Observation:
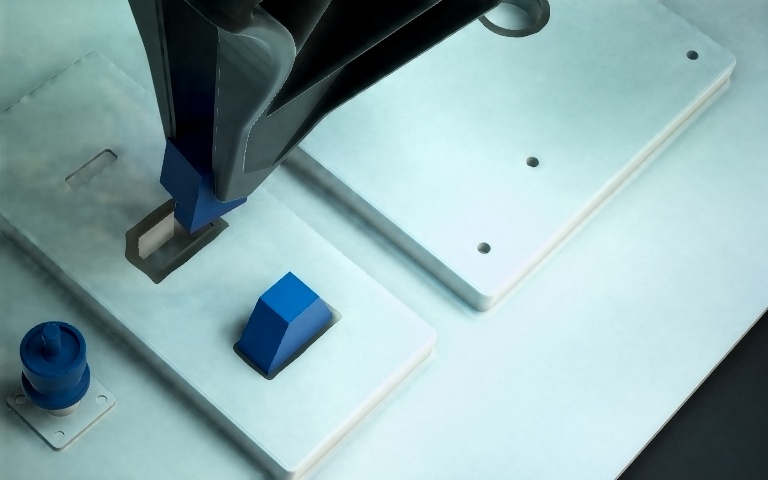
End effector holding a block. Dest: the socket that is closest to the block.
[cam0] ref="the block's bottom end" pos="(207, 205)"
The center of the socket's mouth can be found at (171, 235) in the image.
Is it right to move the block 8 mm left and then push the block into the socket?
No. Swing the block's upper end 6° left, pivoting on its leading end. Then make that move, and push it straight in.
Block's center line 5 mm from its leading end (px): (210, 193)
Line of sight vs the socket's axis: 34°
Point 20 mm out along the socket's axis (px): (171, 185)
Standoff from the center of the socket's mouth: 12 mm
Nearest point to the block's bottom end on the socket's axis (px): (171, 206)
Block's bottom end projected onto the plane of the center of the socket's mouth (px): (206, 234)
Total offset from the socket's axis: 8 mm
